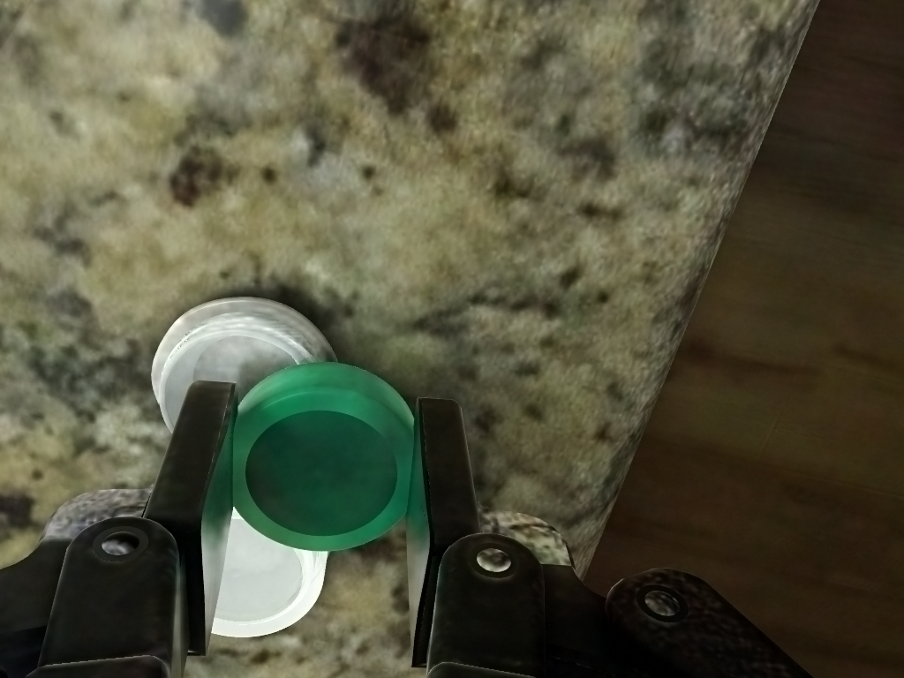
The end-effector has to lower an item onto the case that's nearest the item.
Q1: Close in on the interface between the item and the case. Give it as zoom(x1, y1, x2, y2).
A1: zoom(100, 138, 640, 678)
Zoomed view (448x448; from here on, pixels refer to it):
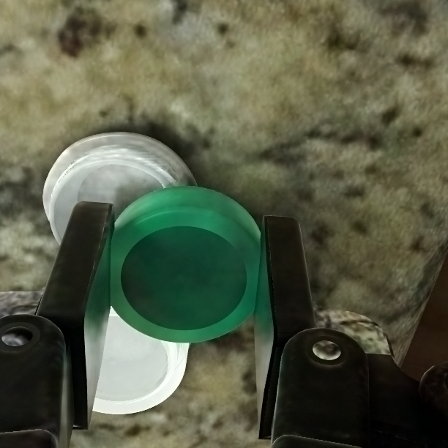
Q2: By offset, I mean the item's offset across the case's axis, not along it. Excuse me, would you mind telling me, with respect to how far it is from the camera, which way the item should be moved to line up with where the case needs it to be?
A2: Nearer the camera
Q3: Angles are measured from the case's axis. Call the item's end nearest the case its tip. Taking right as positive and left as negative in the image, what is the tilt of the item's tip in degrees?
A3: -3°
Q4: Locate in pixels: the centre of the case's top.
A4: (117, 220)
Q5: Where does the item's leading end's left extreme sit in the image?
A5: (108, 237)
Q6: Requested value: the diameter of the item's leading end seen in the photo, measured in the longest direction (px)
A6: 157 px
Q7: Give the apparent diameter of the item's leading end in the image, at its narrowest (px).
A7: 131 px
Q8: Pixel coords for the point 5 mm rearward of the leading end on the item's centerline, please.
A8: (185, 267)
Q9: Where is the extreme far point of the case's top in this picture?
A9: (104, 276)
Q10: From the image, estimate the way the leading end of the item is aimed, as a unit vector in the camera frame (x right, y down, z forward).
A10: [-0.07, -0.44, 0.89]
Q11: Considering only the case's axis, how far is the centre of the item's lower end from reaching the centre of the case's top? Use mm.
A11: 1.7 mm
